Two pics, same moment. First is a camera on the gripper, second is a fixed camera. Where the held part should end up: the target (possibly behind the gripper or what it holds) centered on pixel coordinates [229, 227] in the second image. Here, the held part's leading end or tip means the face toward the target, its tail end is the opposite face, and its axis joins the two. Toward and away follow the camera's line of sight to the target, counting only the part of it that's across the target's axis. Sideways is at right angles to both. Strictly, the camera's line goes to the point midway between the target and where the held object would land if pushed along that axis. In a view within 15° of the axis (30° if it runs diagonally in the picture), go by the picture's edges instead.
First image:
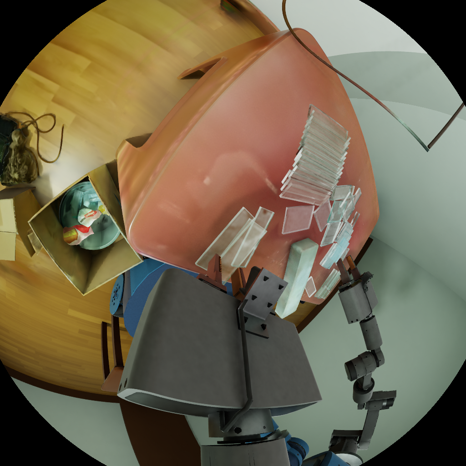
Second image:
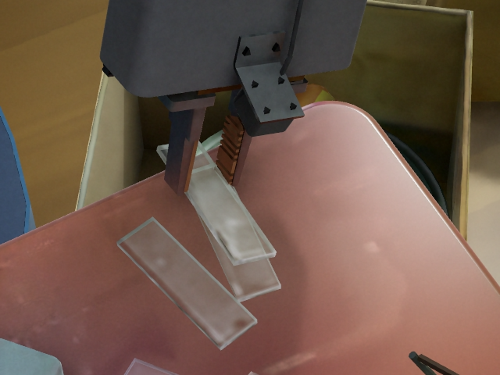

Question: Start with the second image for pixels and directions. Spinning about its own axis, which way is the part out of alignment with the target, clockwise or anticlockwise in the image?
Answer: It's out anticlockwise.
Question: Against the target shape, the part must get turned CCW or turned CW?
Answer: CW
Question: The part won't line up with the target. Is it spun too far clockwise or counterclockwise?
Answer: It's spun 7° too far counterclockwise.
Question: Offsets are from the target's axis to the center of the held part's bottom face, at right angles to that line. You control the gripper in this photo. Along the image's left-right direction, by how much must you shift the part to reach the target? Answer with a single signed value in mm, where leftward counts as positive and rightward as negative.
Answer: -7 mm
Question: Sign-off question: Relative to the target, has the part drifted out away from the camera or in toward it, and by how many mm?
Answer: Out away from the camera, 3 mm
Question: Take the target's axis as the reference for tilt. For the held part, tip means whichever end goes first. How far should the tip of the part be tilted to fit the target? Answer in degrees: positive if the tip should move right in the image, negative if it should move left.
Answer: +17°
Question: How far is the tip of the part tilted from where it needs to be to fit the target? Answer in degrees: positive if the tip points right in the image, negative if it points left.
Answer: -17°
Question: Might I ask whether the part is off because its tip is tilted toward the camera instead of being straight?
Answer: Yes
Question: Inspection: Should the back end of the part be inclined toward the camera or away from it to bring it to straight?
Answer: The back end should be inclined 11° toward the camera.
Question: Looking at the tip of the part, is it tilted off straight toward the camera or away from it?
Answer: Toward
